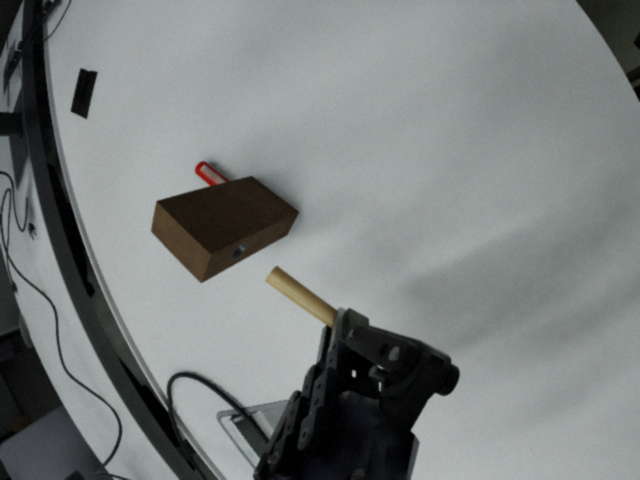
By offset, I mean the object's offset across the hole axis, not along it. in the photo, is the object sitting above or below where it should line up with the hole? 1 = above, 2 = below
1

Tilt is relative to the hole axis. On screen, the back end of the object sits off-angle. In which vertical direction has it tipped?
Up

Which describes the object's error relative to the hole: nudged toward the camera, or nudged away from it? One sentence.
It's nudged toward the camera.

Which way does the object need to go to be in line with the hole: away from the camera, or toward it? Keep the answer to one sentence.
It needs to go away from the camera.

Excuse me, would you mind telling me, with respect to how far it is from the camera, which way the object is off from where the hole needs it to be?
Too near the camera

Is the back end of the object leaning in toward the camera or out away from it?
away

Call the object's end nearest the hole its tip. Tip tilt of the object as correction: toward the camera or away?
As correction, the tip should be tilted 6° away from the camera.
